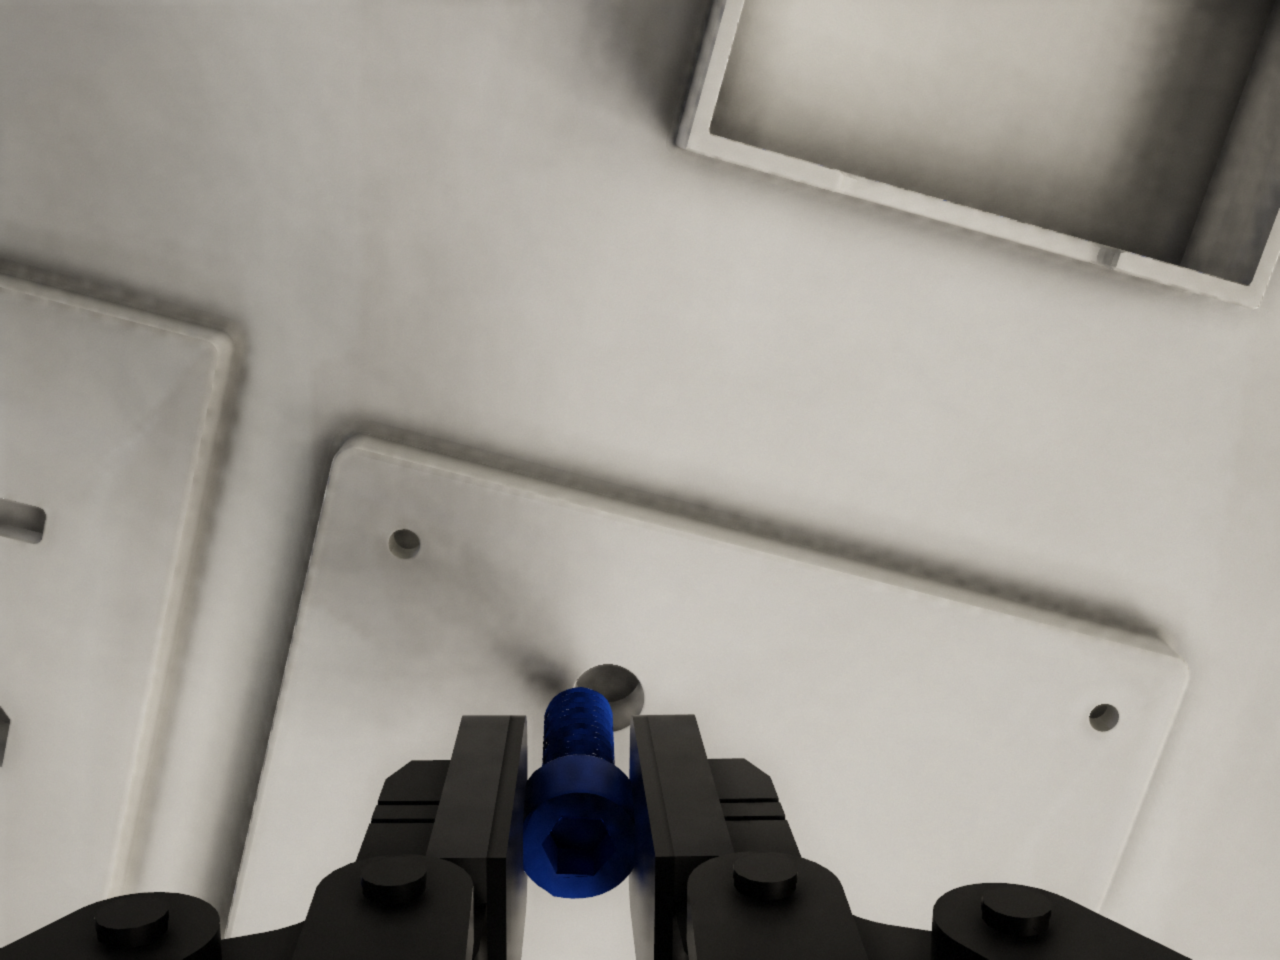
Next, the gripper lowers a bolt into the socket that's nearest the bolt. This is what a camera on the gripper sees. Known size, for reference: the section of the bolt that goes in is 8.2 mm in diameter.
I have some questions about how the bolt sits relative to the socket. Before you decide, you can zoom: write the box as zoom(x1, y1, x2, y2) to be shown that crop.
zoom(420, 610, 710, 900)
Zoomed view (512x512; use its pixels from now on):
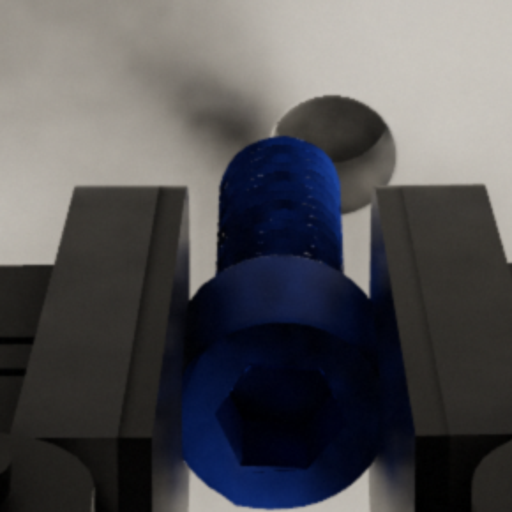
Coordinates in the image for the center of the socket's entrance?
(331, 156)
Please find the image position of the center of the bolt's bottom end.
(280, 188)
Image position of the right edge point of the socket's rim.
(394, 156)
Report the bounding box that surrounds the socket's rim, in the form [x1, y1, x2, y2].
[268, 97, 394, 214]
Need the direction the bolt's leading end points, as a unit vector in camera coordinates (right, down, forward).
[-0.04, -0.32, 0.95]
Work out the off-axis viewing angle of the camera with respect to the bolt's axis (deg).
28
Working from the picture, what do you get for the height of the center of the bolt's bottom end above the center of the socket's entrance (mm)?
6
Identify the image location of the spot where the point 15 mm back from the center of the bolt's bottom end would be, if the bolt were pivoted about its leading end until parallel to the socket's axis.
(276, 285)
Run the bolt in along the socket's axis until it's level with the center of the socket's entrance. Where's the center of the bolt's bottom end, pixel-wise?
(281, 156)
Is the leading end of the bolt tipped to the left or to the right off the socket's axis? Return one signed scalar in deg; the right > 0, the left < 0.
-1
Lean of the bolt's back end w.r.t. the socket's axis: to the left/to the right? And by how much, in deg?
1 degree right
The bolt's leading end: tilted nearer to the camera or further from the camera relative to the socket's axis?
Nearer
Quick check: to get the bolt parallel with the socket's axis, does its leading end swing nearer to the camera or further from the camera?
Further
